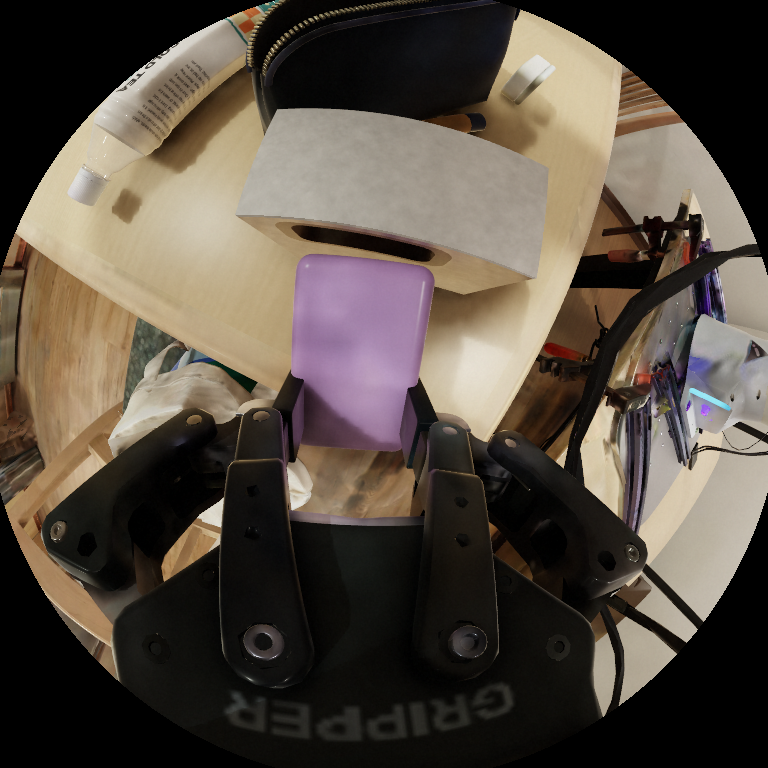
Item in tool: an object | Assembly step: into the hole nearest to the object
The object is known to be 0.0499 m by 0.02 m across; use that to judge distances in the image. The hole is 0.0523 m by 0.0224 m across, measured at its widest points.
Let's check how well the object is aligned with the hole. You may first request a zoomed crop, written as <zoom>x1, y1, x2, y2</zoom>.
<zoom>240, 130, 650, 540</zoom>
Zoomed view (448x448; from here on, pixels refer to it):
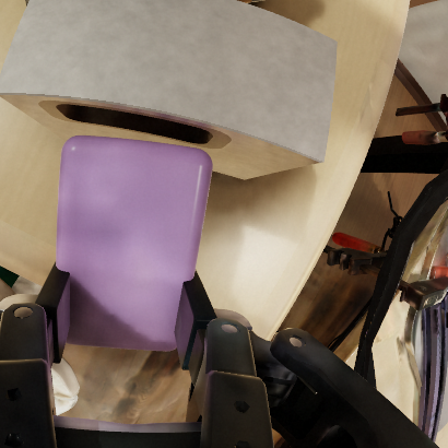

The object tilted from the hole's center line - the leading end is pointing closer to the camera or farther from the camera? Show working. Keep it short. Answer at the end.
If it were straight, the object would be seen about 78° from end-on
It's seen about 87° from end-on
Its rear end leans 87 - 78 = 9° farther from the camera, so its leading end points closer to the camera
So: closer

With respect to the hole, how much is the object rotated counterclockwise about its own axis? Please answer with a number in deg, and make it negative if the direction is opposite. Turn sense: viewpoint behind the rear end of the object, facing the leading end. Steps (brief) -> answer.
Across its leading end, its midline runs from (71, 135) to (205, 150)
Matched to the hole, that would run from (73, 135) to (207, 150)
So it's rolled about 6° clockwise
So: -6

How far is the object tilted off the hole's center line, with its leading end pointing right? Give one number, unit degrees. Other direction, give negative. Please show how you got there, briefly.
Leading end at (139, 140)
50 mm back along its center line: (124, 278)
If it were straight, that would be at (109, 283)
The difference has a component of 14.4 px right
At about 2.76 px/mm, that's 14.4 / 2.76 = 5.2 mm
Its rear end leans asin(5.2 / 50) = 6° that way, so its leading end points left
So: -6
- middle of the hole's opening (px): (133, 122)
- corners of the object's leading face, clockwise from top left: (67, 133), (211, 150), (200, 150), (75, 136)
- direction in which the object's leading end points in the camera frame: [0.13, -0.92, -0.38]
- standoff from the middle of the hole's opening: 5.8 mm
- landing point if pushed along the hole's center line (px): (143, 124)
